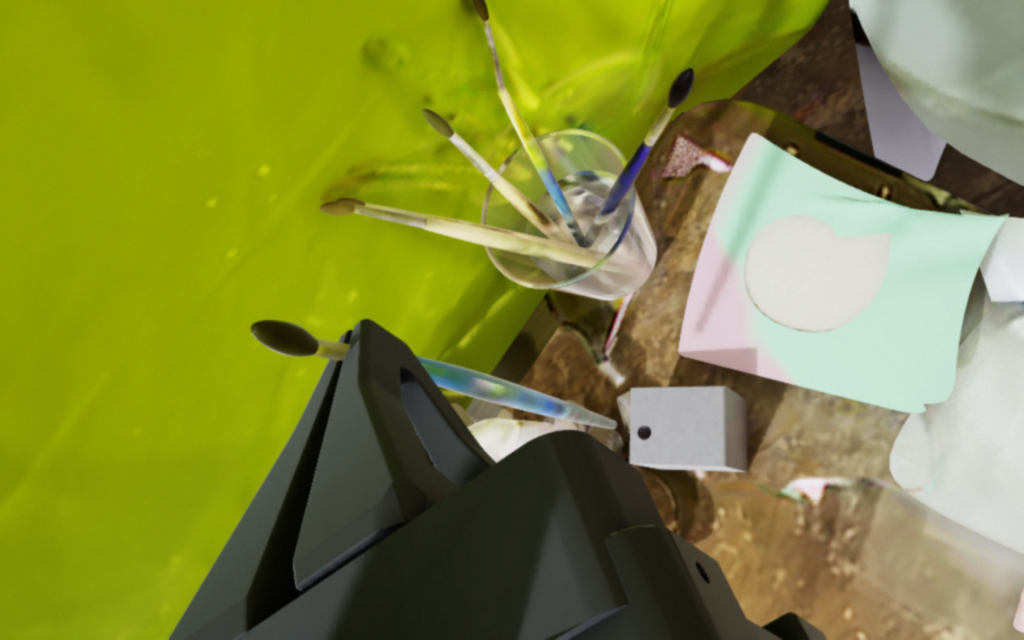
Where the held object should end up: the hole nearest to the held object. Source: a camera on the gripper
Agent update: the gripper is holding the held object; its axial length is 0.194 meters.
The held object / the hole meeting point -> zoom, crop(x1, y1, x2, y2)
crop(560, 380, 660, 480)
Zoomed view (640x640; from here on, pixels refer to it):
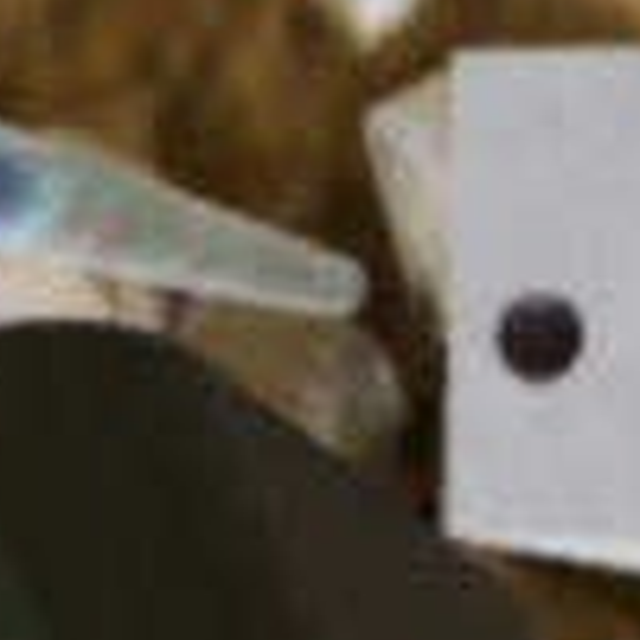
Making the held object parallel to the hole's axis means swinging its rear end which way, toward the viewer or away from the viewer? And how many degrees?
away, 1°
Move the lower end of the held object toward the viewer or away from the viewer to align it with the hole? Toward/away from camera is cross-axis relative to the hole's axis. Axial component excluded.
toward
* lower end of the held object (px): [338, 287]
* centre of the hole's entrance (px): [539, 336]
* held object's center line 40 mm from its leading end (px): [101, 222]
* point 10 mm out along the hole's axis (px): [492, 322]
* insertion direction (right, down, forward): [0.46, 0.22, 0.86]
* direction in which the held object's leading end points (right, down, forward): [0.44, 0.21, 0.87]
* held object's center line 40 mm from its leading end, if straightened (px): [90, 213]
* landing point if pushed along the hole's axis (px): [491, 333]
